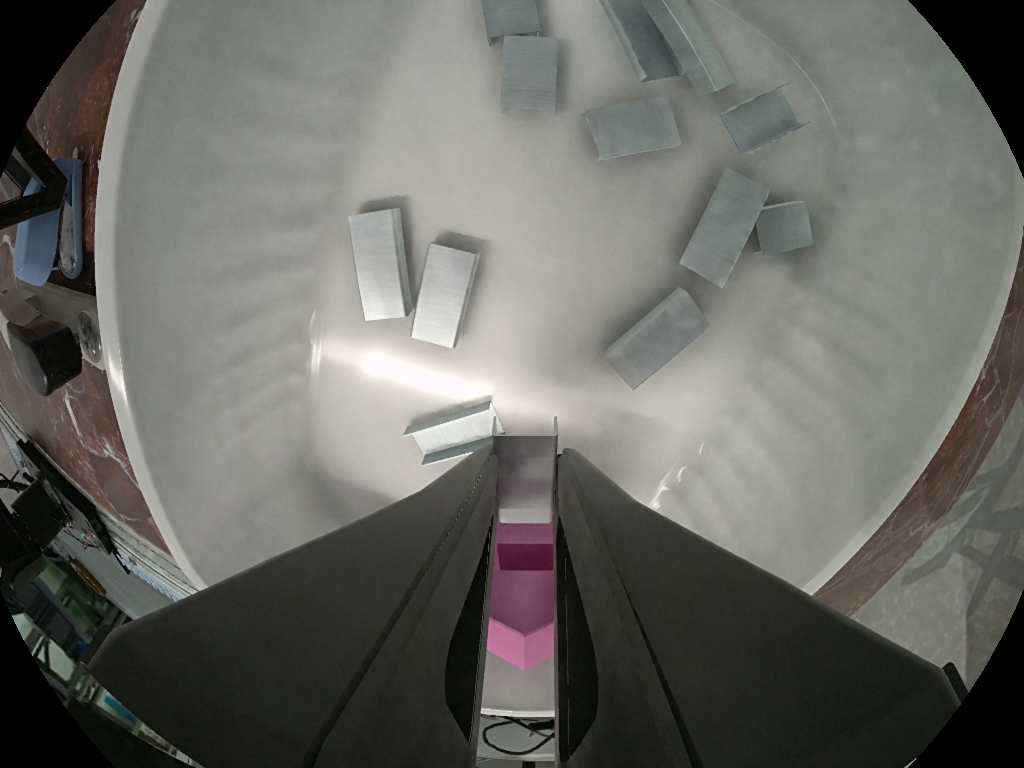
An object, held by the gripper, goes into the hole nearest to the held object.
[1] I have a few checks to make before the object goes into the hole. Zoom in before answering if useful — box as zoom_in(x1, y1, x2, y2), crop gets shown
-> zoom_in(400, 340, 660, 600)
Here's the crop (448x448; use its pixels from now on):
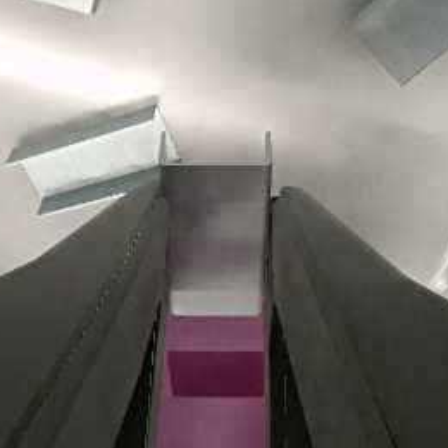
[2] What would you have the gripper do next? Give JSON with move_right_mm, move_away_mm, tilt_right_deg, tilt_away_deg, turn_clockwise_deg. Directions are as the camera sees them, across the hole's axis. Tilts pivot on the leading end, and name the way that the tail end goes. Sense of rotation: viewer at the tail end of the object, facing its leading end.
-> {"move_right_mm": 0.0, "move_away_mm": -2.2, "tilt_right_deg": 0, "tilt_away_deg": 7, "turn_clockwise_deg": 0}
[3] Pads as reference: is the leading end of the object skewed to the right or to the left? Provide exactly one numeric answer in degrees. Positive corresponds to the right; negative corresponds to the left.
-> 0
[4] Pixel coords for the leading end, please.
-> [216, 298]
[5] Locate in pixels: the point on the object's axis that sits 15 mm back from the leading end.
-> [216, 229]
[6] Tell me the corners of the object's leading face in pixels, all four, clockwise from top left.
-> [173, 282], [260, 282], [262, 315], [170, 315]
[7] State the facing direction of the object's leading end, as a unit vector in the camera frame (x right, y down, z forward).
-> [0.03, 0.83, 0.55]
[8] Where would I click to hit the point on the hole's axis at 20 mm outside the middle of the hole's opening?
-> [216, 287]
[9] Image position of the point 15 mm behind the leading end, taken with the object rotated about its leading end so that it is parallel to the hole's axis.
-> [215, 220]
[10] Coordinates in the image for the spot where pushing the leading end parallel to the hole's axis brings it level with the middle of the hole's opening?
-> [217, 363]
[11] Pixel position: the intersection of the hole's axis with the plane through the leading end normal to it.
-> [216, 309]
